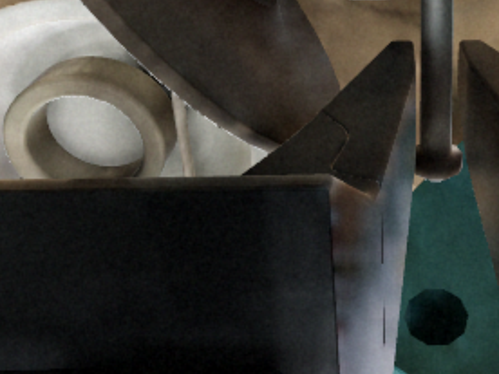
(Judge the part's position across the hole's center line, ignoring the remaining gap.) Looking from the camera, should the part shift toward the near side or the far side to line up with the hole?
Near side

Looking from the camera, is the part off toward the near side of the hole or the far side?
Far side

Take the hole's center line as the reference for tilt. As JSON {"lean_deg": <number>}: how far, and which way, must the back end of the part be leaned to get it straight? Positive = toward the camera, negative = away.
{"lean_deg": 12}
